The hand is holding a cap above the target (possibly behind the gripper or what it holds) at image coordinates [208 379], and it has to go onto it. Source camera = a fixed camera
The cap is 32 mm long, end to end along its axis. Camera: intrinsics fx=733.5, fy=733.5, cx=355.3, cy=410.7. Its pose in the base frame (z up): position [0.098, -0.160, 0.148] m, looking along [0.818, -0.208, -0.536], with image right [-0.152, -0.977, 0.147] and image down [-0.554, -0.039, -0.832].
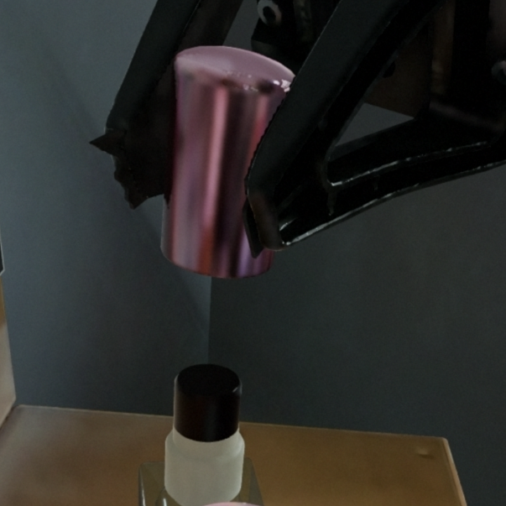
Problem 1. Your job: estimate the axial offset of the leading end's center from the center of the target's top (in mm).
25.2 mm
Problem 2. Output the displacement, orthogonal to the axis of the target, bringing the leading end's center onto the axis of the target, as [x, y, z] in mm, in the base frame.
[0.6, 0.6, 0.0]
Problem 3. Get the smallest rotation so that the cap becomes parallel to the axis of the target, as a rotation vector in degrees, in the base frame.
[-3, 0, 0]
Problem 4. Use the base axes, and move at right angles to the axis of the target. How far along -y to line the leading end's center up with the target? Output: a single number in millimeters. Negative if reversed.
-0.6
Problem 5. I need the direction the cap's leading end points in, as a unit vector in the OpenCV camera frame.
[-0.20, 0.82, 0.53]
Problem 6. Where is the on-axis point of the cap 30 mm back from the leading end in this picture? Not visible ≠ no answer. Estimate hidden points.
(237, 66)
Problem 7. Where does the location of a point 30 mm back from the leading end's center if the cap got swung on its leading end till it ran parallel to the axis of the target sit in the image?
(227, 64)
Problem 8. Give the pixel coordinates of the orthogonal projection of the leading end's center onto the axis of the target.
(214, 253)
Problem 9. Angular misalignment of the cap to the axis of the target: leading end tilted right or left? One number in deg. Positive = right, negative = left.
-3
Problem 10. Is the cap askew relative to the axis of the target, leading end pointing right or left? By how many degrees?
Left, 3 deg
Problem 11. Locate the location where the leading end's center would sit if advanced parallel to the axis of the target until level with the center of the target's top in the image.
(211, 380)
